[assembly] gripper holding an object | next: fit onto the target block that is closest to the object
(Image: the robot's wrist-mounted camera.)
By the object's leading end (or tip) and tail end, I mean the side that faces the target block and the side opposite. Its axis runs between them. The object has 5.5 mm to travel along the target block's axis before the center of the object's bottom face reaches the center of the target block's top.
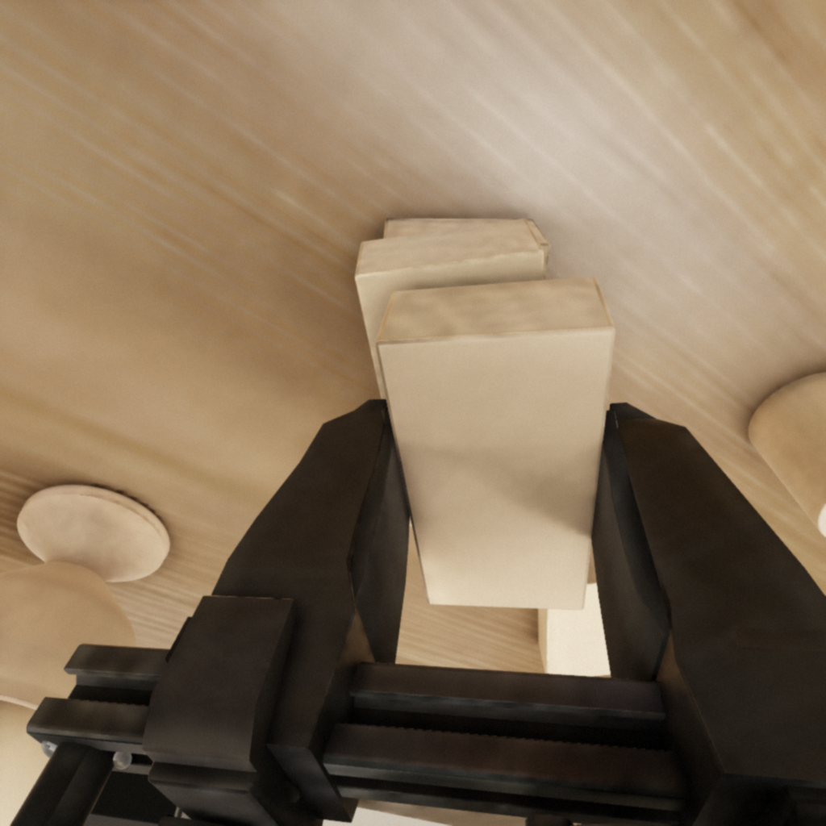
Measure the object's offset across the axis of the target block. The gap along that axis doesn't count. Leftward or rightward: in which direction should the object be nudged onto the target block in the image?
Leftward
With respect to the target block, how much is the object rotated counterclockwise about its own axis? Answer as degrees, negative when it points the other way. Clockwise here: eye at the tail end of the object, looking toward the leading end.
0
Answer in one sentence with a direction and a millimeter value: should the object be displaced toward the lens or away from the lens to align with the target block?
It should be displaced 2.2 mm toward the lens.
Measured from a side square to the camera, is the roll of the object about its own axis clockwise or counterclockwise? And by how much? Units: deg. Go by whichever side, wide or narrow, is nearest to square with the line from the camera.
2° counterclockwise
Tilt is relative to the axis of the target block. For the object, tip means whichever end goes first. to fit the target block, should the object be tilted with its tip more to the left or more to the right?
left
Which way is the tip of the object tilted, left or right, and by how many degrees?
Right, 8 degrees
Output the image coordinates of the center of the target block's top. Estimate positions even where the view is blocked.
[463, 416]
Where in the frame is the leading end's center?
[498, 439]
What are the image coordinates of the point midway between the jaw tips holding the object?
[497, 452]
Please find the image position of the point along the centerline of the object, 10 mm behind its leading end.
[498, 478]
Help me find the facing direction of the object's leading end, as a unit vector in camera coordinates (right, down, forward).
[0.12, -0.61, 0.78]
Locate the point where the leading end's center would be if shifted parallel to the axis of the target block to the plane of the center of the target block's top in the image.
[493, 419]
